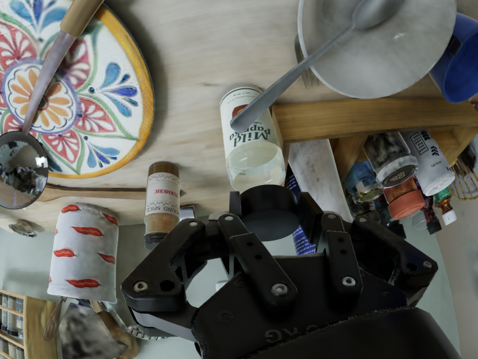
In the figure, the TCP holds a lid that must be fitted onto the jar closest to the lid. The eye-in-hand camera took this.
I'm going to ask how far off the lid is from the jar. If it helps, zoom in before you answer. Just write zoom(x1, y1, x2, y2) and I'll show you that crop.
zoom(220, 140, 320, 240)
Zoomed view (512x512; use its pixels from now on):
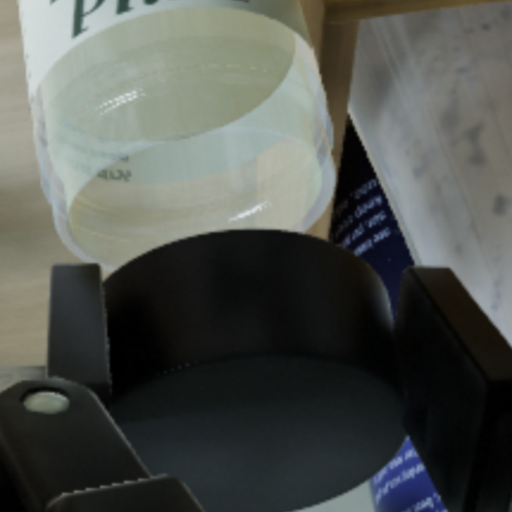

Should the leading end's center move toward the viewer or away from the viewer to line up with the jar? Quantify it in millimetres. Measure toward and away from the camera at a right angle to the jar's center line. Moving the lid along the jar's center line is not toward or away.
11.8 mm toward

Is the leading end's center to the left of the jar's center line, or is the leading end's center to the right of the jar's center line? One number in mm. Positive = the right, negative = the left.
2.0

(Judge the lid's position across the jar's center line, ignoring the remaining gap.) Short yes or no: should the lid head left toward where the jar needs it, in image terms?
Yes

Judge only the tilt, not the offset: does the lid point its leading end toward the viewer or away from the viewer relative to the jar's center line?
Away

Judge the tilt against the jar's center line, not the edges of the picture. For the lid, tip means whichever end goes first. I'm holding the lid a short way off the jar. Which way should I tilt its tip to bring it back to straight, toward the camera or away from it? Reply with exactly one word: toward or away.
toward
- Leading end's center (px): (234, 330)
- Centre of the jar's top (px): (197, 209)
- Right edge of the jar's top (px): (338, 181)
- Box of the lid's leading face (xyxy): [76, 227, 389, 414]
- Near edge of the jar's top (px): (180, 129)
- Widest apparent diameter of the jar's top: 287 px
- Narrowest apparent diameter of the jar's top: 147 px
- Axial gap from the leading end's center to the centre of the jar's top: 15.7 mm
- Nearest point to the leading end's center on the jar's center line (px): (214, 300)
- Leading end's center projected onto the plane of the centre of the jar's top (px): (217, 243)
